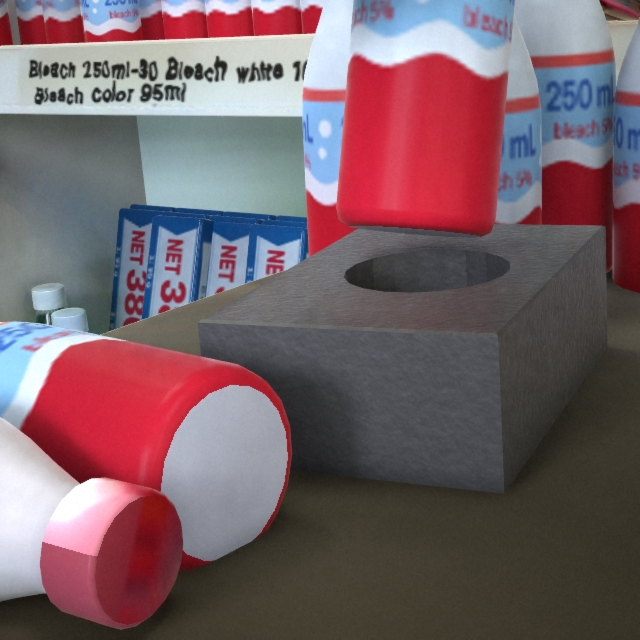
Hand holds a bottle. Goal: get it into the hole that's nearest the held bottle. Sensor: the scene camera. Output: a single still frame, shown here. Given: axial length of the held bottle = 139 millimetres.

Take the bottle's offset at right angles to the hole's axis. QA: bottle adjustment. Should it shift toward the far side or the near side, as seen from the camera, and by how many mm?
Near side, 12.4 mm

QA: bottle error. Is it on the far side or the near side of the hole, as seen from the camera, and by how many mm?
Far side, 12.4 mm

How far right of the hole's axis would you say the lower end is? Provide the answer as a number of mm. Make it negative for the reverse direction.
-2.9

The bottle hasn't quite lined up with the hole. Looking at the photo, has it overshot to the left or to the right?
It has overshot to the left.

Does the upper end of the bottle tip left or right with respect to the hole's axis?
Right

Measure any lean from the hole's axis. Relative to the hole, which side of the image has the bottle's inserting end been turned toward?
Left

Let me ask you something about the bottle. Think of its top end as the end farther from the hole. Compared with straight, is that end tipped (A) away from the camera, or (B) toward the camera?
A

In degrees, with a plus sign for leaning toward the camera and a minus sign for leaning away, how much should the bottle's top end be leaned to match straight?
+15°

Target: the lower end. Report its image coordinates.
(414, 231)

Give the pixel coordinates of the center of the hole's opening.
(426, 269)

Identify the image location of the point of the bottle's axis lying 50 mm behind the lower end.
(429, 55)

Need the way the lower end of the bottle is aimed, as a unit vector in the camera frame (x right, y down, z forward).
[-0.08, 1.00, 0.03]

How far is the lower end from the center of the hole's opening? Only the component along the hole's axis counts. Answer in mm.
8.3 mm

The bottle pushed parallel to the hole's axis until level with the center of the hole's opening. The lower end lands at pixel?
(416, 259)
